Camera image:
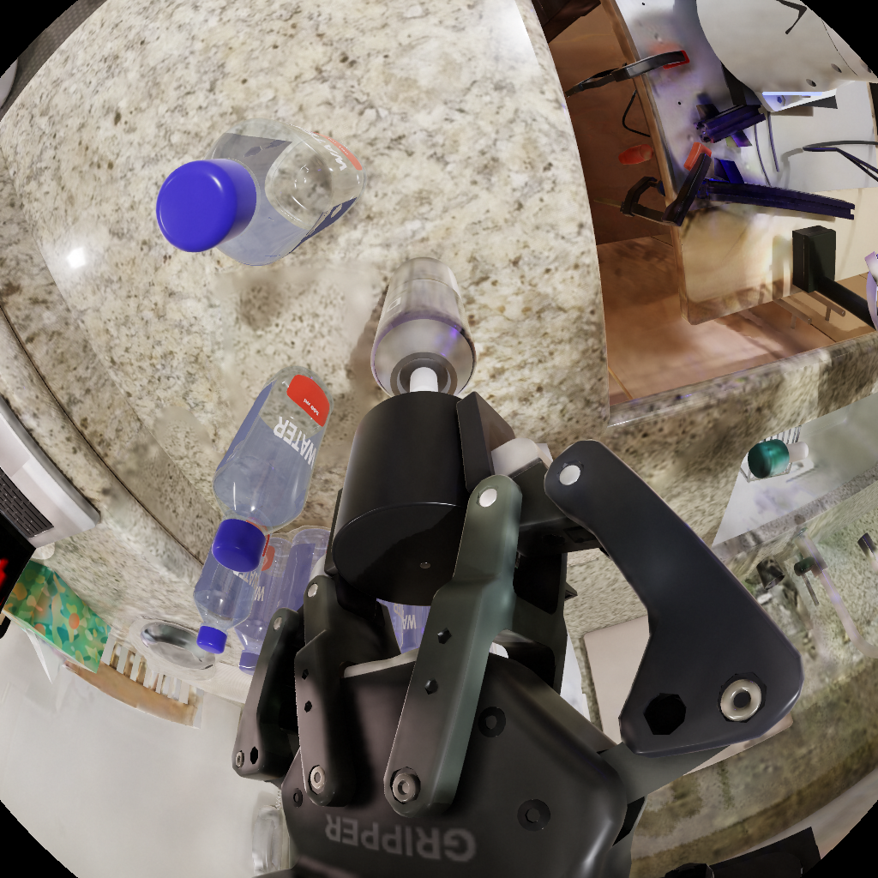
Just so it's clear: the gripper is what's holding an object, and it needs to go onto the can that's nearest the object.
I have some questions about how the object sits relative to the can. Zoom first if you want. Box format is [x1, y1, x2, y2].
[320, 360, 510, 550]
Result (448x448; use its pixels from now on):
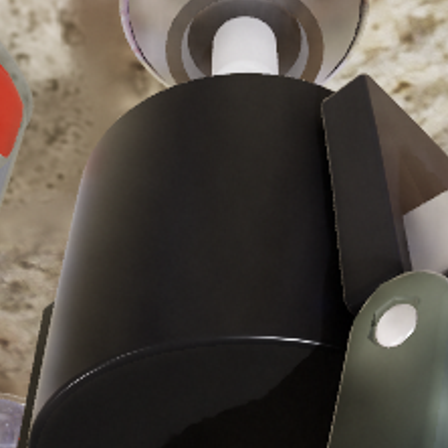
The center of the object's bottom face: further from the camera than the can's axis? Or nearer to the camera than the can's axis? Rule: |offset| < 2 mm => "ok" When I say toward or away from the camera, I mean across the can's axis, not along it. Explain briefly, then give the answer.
Leading end at (247, 217), can at (245, 92)
Gap along the axis ≈ 30.4 mm
Pushed straight on, it lands at (246, 104)
Its miss has a component of 12.1 px further from the camera
Scale that way ≈ 4.73 px/mm
Offset = 12.1 / 4.73 = 2.6 mm
Final answer: Further
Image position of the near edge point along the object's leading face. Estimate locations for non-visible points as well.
(246, 71)
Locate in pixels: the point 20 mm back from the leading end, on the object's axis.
(247, 314)
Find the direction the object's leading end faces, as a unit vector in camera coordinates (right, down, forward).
[-0.03, -0.63, 0.78]
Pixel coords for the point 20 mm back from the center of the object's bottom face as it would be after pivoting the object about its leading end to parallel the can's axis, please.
(249, 314)
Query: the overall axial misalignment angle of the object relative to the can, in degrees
1
